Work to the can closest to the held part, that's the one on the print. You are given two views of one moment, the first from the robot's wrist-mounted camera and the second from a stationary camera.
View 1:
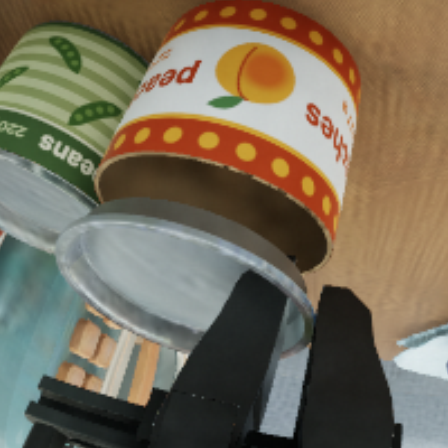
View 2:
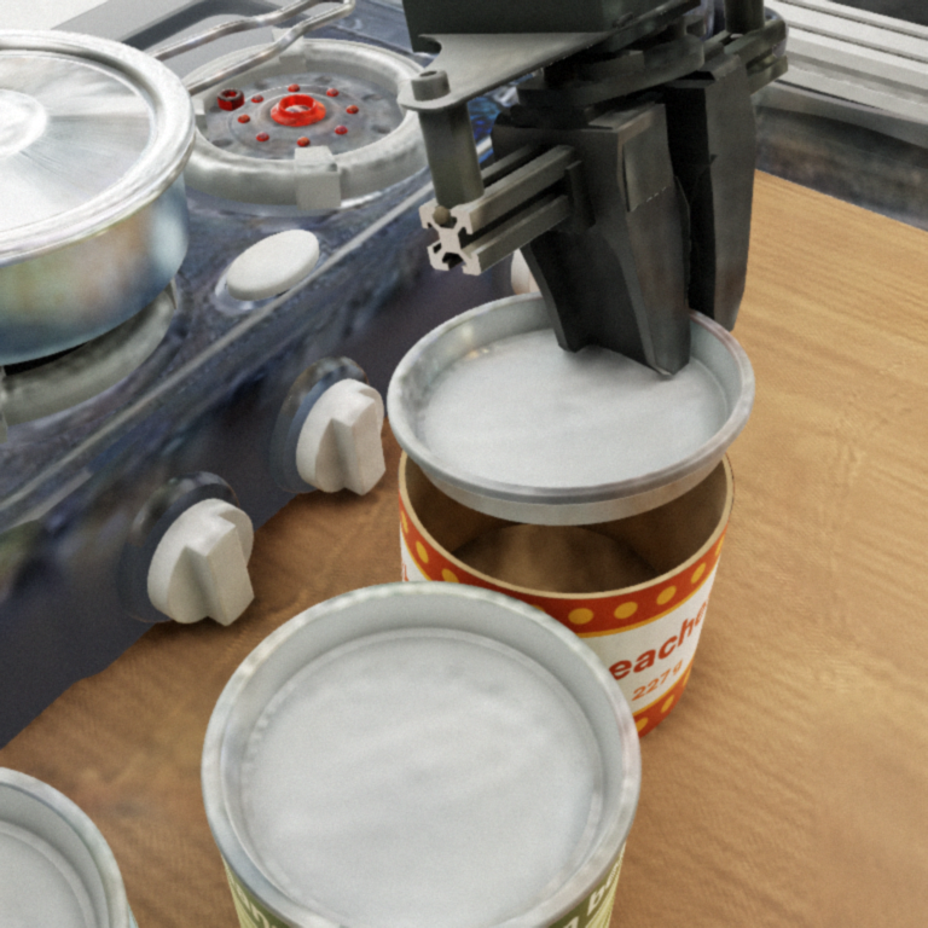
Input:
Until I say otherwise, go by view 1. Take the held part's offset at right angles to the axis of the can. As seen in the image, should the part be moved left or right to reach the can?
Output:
Right
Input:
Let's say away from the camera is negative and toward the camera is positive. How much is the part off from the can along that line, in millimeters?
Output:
-0.8 mm
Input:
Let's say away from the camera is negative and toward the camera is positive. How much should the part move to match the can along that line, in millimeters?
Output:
+0.8 mm
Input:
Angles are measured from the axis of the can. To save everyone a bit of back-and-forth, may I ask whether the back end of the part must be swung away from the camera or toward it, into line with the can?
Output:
Away
